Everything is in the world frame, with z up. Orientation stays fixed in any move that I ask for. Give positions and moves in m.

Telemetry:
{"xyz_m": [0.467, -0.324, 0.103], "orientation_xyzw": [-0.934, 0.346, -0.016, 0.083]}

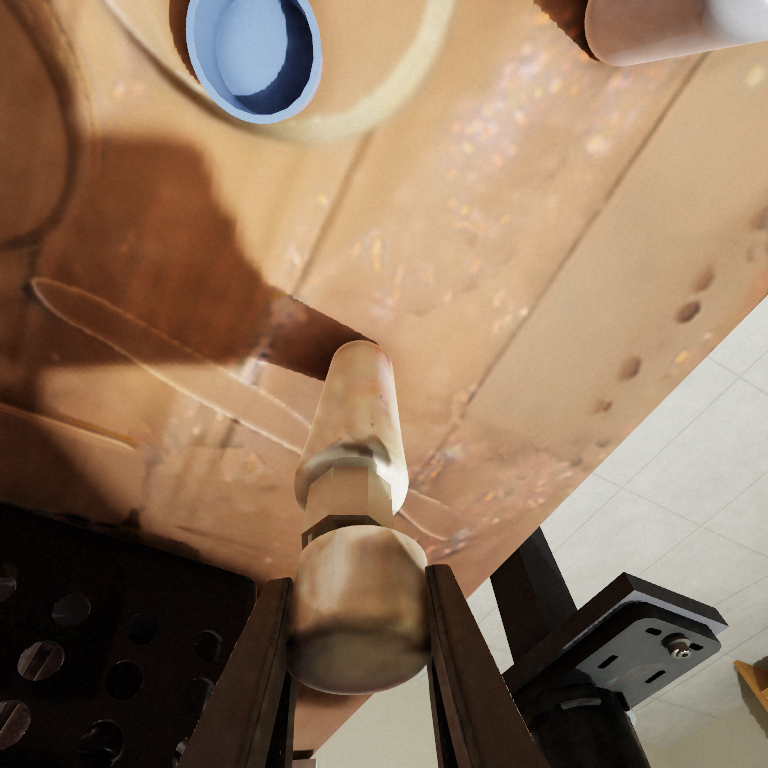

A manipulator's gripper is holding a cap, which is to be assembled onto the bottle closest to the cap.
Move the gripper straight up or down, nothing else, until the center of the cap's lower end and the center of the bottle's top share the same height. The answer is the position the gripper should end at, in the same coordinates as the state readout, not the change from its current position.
[0.467, -0.324, 0.097]

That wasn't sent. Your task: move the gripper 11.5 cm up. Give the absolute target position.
[0.467, -0.324, 0.218]
